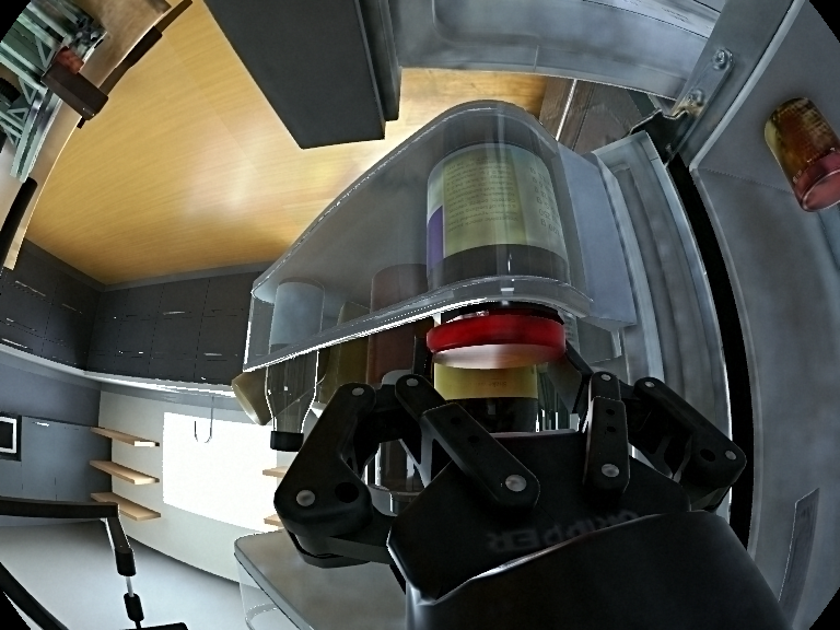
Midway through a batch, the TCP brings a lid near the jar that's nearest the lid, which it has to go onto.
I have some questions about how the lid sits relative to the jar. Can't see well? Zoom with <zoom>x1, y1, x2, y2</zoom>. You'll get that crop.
<zoom>360, 190, 640, 470</zoom>
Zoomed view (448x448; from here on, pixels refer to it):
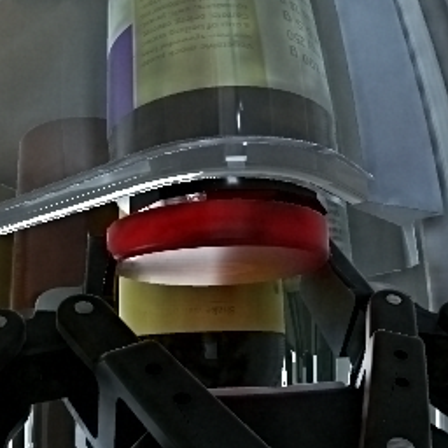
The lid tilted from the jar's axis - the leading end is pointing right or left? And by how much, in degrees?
1° right
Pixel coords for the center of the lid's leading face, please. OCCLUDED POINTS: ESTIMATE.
[217, 232]
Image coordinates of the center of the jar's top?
[227, 223]
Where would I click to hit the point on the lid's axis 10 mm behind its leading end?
[218, 266]
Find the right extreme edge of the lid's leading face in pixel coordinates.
[326, 226]
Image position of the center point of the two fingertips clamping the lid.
[206, 258]
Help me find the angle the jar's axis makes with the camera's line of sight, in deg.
75
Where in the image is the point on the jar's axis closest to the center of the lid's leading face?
[227, 228]
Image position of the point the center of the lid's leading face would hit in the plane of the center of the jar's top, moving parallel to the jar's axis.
[217, 226]
